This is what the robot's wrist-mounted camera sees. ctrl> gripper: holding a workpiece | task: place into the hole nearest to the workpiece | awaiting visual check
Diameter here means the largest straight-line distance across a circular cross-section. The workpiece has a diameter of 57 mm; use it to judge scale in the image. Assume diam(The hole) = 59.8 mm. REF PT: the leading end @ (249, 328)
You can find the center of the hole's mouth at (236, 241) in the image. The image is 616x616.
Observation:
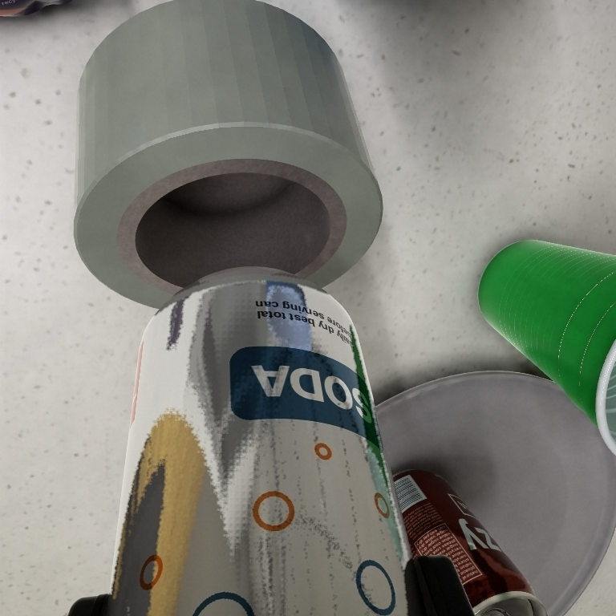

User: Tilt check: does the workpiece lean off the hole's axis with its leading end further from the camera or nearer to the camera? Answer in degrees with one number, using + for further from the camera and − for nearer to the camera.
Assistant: 16.2

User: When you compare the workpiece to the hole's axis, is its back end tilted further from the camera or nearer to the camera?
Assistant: nearer

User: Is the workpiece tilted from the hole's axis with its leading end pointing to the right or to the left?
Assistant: right

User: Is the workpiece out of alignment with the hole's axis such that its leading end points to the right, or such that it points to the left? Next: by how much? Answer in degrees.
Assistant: right, 3.3°

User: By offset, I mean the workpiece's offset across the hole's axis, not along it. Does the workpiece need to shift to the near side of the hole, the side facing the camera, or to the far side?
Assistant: far
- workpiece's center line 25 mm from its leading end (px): (254, 402)
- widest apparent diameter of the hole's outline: 197 px
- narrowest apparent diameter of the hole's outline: 118 px
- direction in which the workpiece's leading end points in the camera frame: [-0.12, -0.69, 0.71]
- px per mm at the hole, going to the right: 3.3
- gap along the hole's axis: 33 mm
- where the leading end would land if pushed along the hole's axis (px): (235, 233)
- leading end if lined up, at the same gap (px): (249, 334)
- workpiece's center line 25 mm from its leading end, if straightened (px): (262, 414)
